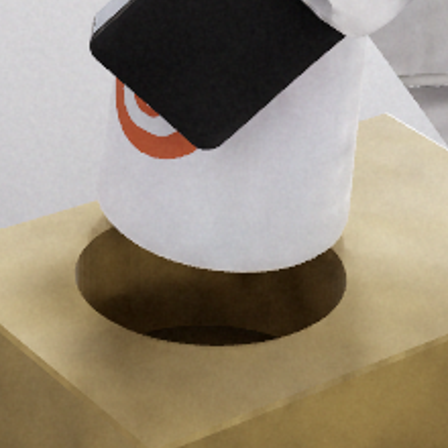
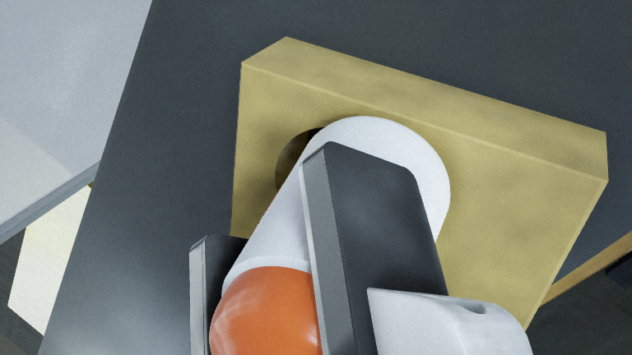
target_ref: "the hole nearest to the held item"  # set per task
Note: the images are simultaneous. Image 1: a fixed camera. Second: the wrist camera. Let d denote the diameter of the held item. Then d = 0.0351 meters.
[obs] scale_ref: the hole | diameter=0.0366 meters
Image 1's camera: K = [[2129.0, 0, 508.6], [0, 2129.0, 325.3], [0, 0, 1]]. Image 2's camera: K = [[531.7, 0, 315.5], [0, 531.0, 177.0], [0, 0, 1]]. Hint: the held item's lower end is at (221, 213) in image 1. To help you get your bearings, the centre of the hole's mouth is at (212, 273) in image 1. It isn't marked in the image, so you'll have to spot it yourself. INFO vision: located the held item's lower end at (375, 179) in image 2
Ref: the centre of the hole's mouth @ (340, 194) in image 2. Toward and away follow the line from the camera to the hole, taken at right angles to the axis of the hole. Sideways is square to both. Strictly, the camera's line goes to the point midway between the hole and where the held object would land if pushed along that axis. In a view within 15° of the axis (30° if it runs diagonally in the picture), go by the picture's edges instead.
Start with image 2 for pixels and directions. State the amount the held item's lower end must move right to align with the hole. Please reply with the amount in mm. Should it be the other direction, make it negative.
-4.9

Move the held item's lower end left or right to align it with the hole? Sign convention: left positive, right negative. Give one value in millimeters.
+4.9

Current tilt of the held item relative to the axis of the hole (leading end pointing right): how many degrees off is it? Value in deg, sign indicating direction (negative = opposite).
-4.6

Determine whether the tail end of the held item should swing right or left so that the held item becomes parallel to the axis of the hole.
Left

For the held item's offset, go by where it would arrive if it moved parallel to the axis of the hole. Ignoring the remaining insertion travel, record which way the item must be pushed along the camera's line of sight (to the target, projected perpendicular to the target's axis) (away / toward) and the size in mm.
Away, 11.5 mm

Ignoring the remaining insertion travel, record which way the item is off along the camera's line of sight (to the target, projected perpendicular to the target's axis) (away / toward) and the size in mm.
Toward, 11.5 mm

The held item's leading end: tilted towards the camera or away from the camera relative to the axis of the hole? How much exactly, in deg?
Towards, 2.2 deg

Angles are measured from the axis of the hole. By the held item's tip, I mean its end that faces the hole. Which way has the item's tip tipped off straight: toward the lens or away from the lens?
Toward the lens, by 2.2°.
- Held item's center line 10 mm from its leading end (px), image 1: (229, 150)
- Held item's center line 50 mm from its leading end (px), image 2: (291, 348)
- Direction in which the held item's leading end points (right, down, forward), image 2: [0.35, -0.54, 0.76]
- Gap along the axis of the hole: 2.4 mm
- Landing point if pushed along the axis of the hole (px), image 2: (378, 175)
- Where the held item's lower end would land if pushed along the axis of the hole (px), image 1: (220, 228)

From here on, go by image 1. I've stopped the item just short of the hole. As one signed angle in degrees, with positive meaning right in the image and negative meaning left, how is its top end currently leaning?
5.0°

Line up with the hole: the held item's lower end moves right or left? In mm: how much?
Left, 1.0 mm

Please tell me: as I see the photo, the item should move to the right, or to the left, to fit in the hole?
To the left
